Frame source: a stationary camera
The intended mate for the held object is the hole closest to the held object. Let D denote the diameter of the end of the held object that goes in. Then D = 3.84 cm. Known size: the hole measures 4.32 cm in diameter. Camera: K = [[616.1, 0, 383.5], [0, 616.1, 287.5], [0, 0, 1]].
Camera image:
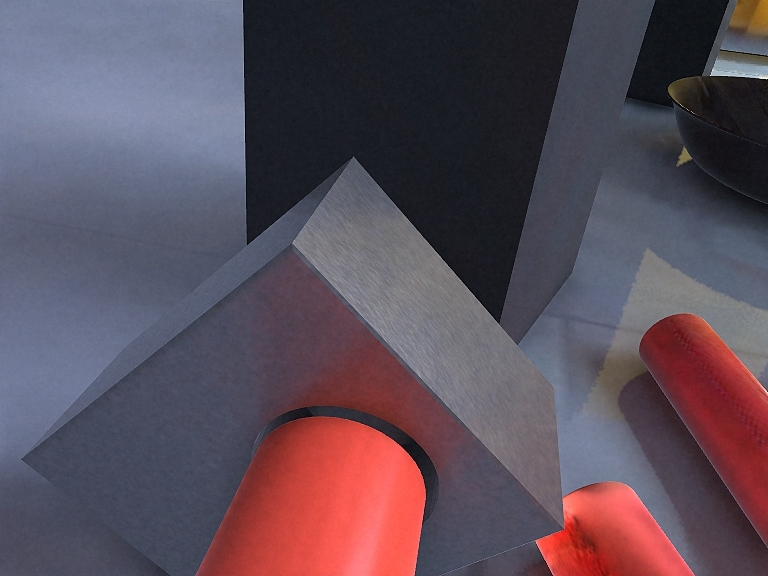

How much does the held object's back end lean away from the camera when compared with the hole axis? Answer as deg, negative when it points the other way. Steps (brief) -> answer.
Leading end at (339, 481)
10 mm back along its center line: (327, 518)
If it were straight, that would be at (327, 518)
The difference has a component of 0.6 px towards the camera
At about 3.14 px/mm, that's 0.6 / 3.14 = 0.2 mm
Its back end leans asin(0.2 / 10) = 1° that way, so its leading end points away from the camera
Final answer: -1
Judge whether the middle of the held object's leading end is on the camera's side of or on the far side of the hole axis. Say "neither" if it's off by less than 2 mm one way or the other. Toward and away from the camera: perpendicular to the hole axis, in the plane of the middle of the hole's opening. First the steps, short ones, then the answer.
Leading end at (339, 481), hole at (343, 478)
Gap along the axis ≈ 3.3 mm
Pushed straight in, it lands at (343, 469)
Its miss has a component of 8.3 px towards the camera
Scale that way ≈ 3.05 px/mm
Offset = 8.3 / 3.05 = 2.7 mm
Final answer: camera's side
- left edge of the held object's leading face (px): (256, 454)
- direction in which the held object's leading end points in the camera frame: [0.18, -0.48, 0.86]
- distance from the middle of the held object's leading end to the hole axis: 2.8 mm
